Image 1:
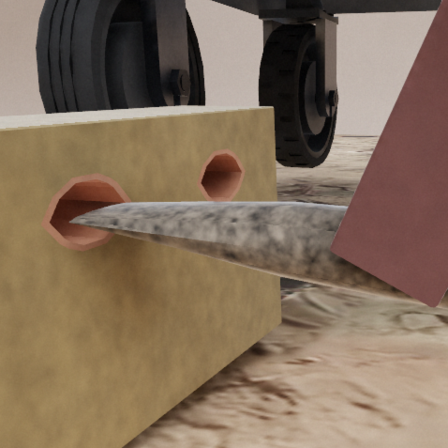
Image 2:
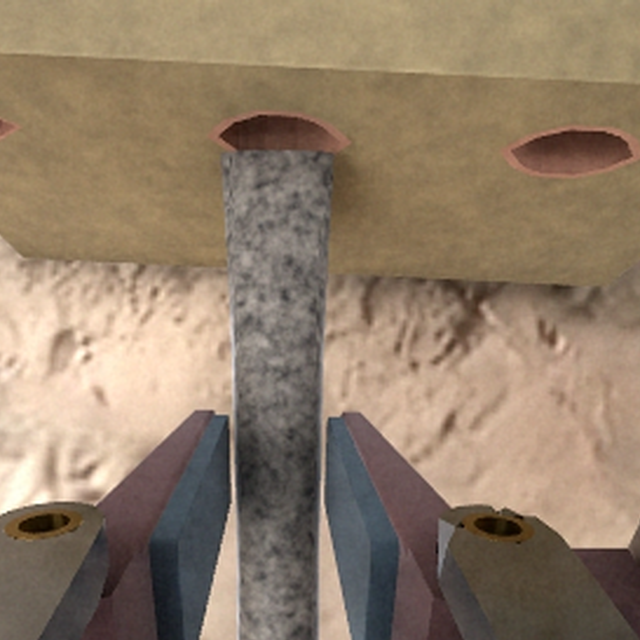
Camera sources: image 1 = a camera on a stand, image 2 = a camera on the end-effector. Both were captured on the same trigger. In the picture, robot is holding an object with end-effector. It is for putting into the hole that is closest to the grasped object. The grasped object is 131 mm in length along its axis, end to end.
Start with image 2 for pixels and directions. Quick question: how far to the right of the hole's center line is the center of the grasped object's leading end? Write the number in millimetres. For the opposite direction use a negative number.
0

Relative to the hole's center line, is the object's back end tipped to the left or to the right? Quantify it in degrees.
Right, 3°

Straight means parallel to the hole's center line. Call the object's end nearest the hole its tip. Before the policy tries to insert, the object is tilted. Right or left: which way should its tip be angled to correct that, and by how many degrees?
Right, 3 degrees

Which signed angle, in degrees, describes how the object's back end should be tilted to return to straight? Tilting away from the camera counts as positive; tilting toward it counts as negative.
-5°

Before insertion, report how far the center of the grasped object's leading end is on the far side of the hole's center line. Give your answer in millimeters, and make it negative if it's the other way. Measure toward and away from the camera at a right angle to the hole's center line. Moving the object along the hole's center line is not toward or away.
0
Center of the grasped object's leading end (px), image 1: (102, 212)
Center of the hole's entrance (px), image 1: (90, 211)
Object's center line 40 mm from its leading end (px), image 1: (282, 238)
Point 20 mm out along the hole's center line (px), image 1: (174, 216)
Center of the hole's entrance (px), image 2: (279, 139)
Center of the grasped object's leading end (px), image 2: (277, 152)
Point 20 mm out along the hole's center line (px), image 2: (274, 231)
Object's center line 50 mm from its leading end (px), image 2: (277, 391)
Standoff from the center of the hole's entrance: 3 mm
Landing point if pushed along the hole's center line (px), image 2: (278, 138)
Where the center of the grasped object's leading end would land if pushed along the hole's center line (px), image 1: (89, 211)
